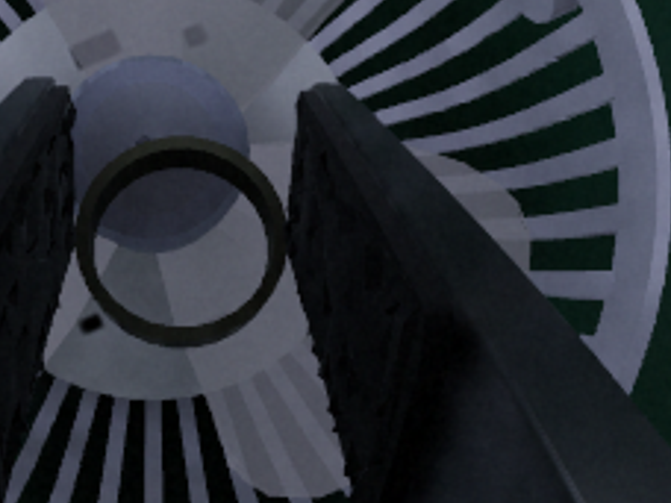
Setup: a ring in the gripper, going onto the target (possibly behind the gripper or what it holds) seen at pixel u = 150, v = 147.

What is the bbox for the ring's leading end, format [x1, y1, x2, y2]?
[82, 156, 280, 348]
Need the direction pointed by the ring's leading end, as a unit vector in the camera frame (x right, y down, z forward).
[-0.02, 0.31, 0.95]
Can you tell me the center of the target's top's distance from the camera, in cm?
10.5 cm
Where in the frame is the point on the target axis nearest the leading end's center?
(149, 142)
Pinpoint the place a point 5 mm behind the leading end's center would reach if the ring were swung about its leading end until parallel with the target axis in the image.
(181, 247)
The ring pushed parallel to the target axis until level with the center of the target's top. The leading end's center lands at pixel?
(180, 249)
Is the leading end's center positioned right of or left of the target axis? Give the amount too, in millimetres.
4.6 mm right
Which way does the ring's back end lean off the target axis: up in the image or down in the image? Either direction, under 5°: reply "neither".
up
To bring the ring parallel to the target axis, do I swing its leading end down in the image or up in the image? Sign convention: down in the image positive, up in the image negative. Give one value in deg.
-13
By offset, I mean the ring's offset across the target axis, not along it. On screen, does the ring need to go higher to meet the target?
Yes
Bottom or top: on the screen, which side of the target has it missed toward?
bottom
